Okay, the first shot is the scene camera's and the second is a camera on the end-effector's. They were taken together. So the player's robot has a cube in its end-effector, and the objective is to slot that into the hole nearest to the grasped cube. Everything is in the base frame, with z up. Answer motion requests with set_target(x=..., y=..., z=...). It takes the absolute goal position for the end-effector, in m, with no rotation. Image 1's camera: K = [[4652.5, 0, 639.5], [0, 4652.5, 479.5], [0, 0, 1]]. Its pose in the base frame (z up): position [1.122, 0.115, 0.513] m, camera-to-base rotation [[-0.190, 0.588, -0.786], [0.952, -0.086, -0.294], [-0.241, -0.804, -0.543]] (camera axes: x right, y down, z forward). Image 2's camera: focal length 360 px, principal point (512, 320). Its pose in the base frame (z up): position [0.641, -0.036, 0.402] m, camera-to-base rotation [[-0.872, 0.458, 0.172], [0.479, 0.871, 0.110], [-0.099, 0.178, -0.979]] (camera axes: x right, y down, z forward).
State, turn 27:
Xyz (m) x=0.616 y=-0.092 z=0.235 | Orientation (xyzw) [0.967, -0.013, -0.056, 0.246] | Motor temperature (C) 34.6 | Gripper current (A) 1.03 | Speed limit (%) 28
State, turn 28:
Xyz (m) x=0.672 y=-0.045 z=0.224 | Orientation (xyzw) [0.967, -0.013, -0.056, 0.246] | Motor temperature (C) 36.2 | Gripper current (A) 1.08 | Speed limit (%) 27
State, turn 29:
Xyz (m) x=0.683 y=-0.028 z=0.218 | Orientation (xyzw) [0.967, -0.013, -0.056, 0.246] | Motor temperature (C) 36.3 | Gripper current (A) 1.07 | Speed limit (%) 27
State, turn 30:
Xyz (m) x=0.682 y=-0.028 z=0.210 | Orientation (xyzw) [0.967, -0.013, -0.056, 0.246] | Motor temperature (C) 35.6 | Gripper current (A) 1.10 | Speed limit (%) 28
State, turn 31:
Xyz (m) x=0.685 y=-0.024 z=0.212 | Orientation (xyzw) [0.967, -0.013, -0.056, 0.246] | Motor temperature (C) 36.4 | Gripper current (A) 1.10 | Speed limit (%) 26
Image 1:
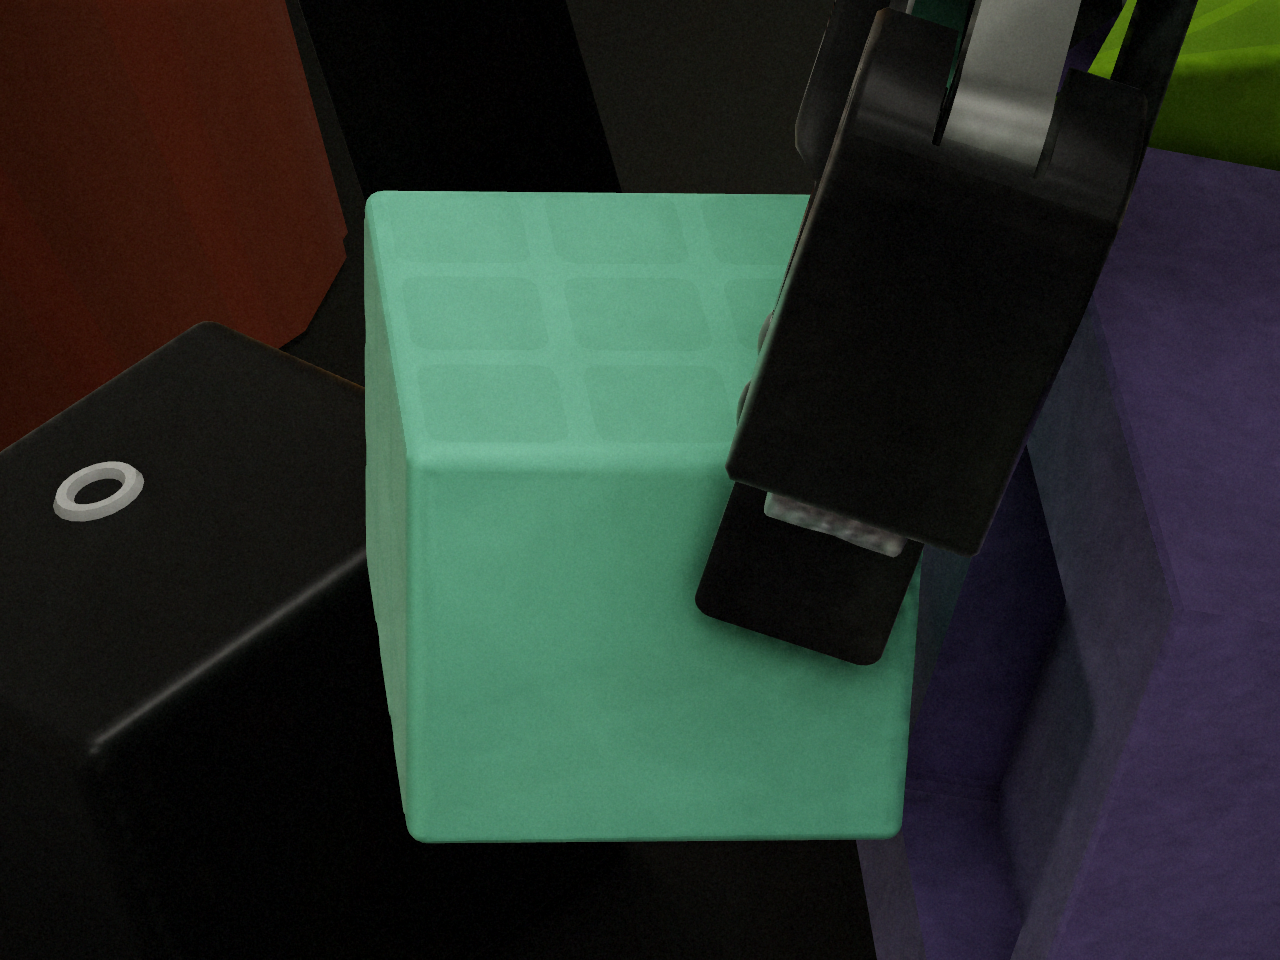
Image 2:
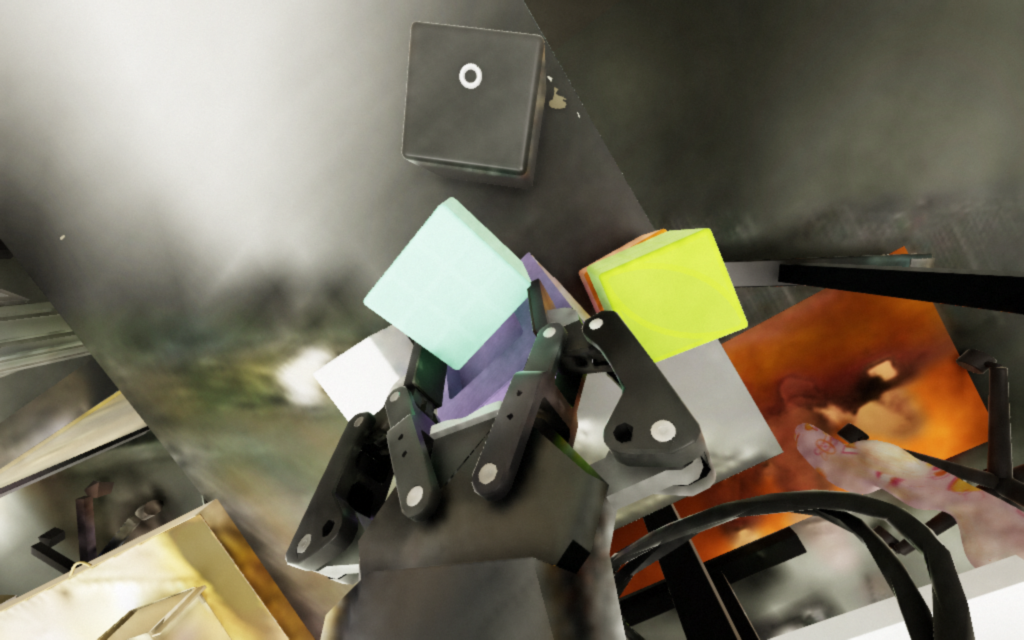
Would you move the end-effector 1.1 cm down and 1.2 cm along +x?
set_target(x=0.697, y=-0.024, z=0.201)
